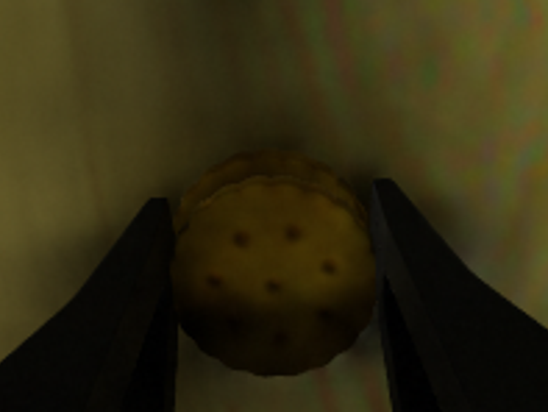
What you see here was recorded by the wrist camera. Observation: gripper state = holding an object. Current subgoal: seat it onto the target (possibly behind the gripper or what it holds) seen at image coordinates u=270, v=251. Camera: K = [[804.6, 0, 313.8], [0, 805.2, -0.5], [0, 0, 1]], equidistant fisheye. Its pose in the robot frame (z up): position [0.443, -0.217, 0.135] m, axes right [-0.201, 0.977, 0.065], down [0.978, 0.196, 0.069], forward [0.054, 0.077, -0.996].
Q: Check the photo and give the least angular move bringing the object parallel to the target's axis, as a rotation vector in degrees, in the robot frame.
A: [0, 4, 0]
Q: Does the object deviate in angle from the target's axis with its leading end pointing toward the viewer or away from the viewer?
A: Away
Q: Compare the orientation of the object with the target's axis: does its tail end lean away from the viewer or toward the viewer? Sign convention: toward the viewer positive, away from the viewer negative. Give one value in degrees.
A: +4
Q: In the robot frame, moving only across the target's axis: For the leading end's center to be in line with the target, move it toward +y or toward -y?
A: -y
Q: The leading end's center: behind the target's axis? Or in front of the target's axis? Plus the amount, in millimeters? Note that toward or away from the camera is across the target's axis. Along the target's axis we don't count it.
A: 2.6 mm behind
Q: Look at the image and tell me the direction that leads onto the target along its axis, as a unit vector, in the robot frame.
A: [0.00, 0.00, -1.00]
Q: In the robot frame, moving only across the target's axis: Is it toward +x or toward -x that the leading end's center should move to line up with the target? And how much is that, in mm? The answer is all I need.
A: 2.4 mm -x
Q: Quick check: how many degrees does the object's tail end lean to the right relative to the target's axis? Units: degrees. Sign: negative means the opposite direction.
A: +1
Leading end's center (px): [274, 273]
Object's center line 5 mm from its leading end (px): [274, 283]
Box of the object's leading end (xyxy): [170, 174, 376, 365]
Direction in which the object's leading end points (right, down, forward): [-0.07, 0.01, 1.00]
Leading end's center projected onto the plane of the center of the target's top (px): [273, 265]
